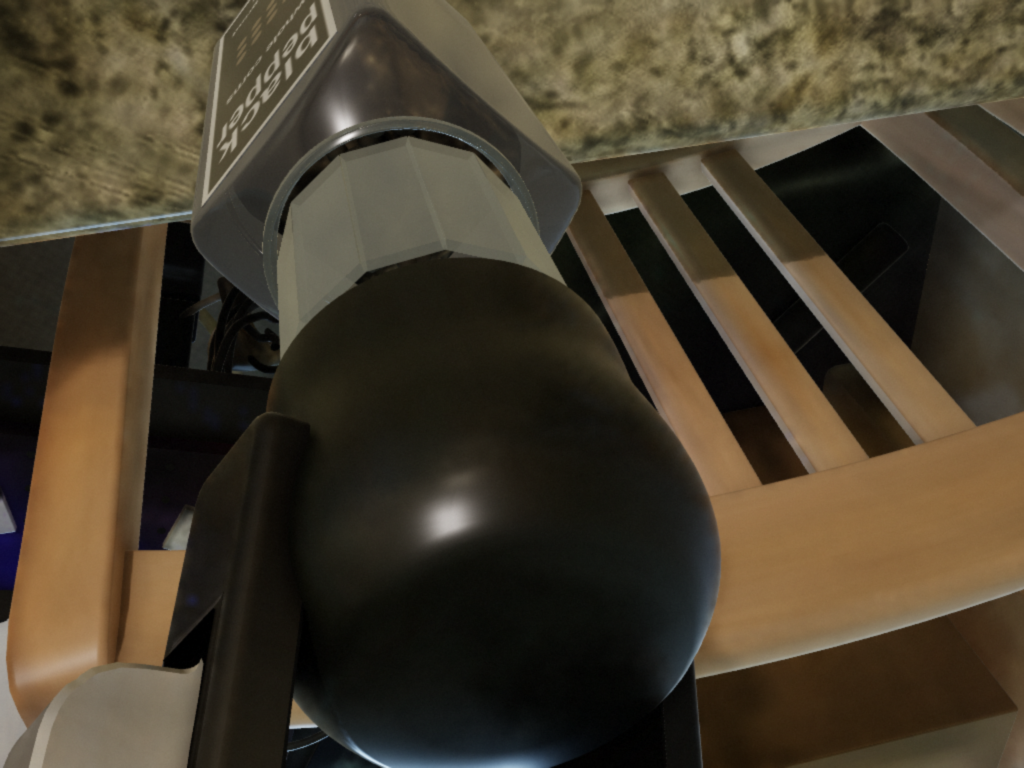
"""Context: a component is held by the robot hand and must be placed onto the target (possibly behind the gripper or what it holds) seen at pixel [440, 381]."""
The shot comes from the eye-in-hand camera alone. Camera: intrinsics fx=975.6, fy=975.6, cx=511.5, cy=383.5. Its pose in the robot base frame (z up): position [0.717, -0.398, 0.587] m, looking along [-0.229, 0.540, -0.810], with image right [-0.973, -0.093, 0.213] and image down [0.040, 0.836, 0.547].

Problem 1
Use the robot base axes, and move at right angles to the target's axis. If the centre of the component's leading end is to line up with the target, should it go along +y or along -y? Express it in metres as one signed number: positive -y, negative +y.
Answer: 0.0029
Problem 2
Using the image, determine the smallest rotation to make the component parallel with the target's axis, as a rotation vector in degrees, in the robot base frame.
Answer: [3, 1, 0]
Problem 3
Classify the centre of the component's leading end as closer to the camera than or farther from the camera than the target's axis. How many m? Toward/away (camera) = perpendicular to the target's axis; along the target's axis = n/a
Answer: farther, 0.0030 m
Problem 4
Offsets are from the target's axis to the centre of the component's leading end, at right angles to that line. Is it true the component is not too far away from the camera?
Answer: No
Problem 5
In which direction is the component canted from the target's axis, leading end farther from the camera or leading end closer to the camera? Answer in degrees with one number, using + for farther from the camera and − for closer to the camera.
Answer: -2.9
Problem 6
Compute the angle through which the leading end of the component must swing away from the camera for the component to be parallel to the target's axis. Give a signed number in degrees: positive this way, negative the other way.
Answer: 2.9
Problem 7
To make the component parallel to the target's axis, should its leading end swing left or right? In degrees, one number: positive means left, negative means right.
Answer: 0.0
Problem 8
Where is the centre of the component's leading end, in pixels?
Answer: (449, 414)
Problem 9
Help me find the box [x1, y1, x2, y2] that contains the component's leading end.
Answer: [265, 257, 619, 542]
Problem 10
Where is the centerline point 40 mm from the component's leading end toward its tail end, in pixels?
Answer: (518, 663)
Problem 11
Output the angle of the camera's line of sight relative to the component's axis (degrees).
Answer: 39.4°
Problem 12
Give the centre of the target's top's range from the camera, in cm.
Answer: 12.8 cm
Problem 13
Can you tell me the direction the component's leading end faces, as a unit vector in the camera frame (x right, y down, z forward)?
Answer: [-0.22, -0.59, 0.78]
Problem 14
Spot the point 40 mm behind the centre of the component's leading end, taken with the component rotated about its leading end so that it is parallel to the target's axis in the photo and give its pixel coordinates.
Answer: (515, 650)
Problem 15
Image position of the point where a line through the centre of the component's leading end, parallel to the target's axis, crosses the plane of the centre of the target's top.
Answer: (444, 399)
